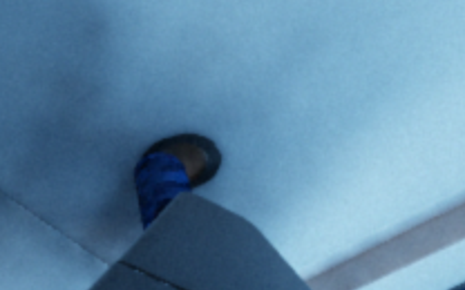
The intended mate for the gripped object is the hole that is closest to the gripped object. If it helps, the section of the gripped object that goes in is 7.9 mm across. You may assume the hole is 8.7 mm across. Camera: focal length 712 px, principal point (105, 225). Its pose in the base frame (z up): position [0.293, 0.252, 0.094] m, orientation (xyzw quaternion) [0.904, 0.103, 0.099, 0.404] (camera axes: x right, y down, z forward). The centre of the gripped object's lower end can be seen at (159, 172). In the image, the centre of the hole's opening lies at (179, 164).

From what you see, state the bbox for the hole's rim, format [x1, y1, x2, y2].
[151, 143, 207, 184]
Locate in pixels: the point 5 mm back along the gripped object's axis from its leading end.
(164, 192)
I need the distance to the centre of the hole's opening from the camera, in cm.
11.1 cm
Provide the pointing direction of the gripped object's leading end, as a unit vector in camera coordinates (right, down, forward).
[-0.07, -0.65, 0.75]
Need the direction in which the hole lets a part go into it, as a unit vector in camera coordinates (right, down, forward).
[-0.10, -0.75, 0.65]
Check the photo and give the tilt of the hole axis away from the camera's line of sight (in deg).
45 degrees
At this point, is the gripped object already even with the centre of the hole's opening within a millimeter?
yes
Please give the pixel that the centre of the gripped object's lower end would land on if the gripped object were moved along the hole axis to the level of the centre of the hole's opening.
(158, 168)
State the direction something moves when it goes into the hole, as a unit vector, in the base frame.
[0.00, 0.00, -1.00]
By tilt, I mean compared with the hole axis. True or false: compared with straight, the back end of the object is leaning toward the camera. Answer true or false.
true
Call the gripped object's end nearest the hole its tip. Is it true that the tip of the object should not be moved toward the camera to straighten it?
No
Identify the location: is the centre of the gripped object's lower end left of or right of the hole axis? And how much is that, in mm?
left, 3.3 mm
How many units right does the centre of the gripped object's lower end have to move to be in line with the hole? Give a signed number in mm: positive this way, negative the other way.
+3.3
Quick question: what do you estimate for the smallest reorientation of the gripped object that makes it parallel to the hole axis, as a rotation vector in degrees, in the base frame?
[7, 3, 0]
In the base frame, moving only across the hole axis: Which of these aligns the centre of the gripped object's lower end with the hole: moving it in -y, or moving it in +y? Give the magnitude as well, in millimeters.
+y, 1.4 mm
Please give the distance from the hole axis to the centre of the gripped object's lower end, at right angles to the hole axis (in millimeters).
3.3 mm
